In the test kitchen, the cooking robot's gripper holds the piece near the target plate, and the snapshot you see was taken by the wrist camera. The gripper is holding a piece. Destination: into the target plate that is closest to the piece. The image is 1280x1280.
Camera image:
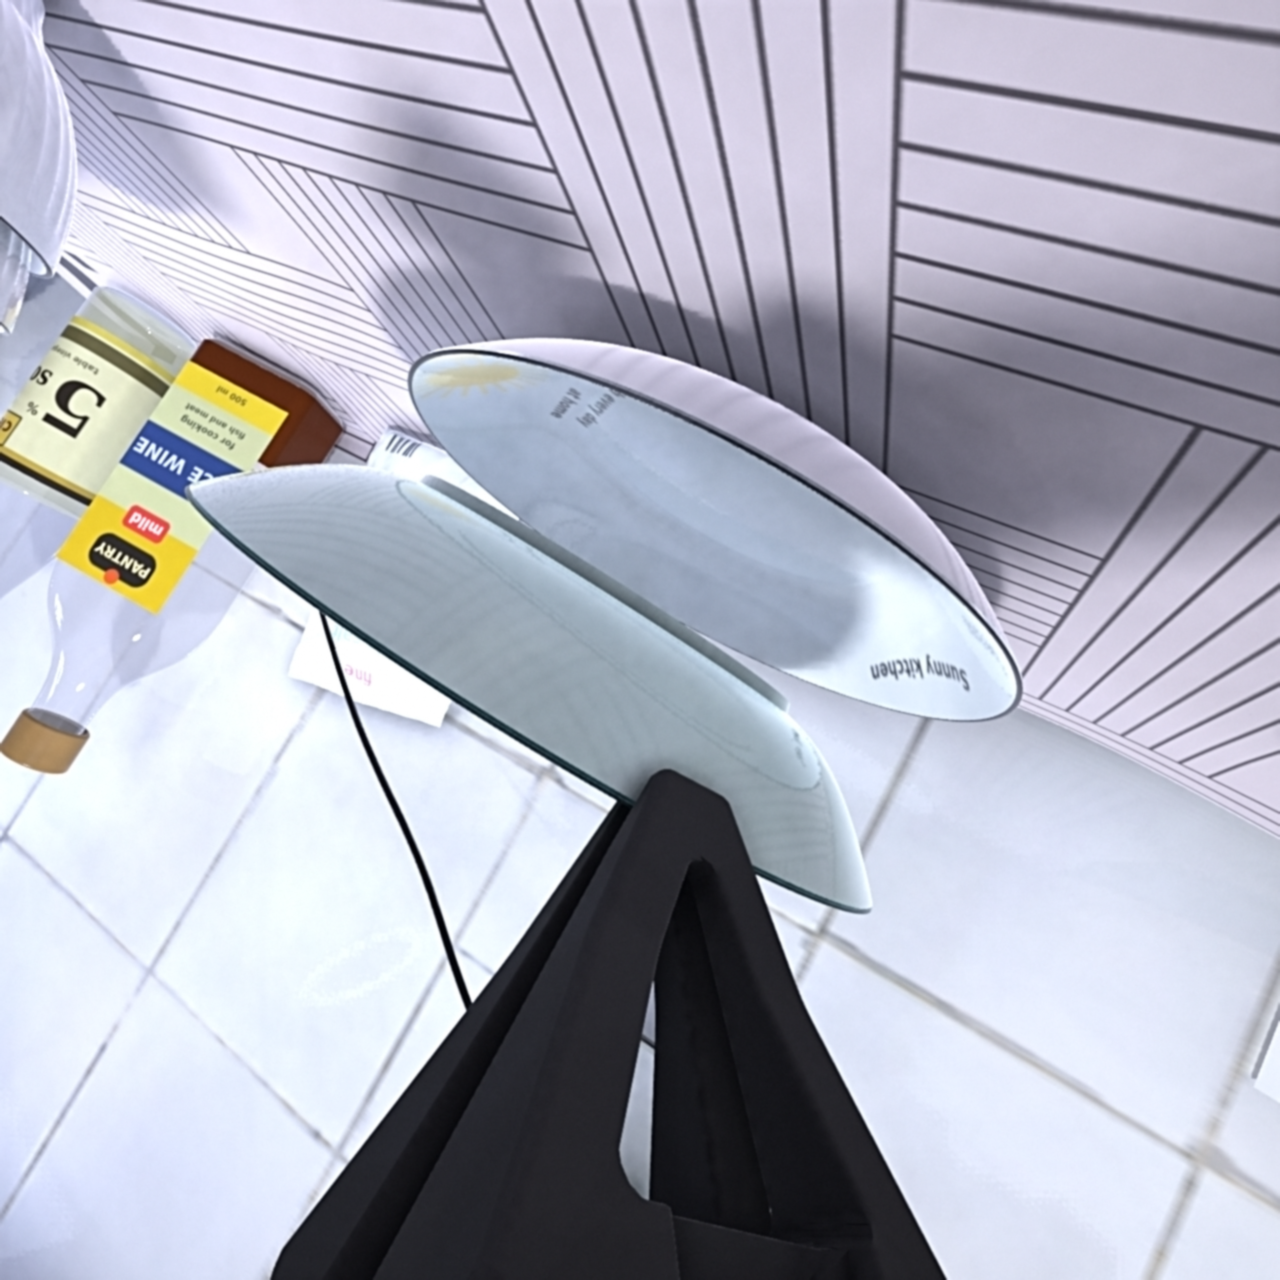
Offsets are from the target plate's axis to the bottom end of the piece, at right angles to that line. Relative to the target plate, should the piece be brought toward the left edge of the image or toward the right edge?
It should be brought toward the right edge.
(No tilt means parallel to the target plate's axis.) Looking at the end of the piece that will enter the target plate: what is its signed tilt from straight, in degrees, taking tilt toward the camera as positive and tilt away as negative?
6.2°
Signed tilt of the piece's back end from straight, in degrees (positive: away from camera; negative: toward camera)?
+6.2°
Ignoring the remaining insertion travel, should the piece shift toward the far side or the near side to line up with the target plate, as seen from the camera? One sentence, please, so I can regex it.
It should shift toward the far side.
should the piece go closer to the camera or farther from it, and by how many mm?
farther from the camera, 23.4 mm
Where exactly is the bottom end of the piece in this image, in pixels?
(609, 593)
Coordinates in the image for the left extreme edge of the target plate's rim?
(419, 411)
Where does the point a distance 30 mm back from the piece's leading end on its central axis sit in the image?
(551, 686)
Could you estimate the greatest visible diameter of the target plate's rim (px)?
678 px
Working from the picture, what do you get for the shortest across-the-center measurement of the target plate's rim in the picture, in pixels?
177 px
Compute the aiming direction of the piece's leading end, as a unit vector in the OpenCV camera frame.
[0.53, -0.85, 0.02]
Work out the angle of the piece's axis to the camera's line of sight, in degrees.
87.0°
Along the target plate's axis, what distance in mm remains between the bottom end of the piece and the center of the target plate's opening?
24.3 mm
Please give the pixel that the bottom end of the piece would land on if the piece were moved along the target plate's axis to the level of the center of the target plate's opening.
(652, 519)
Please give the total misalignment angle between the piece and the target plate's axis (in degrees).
6.8°
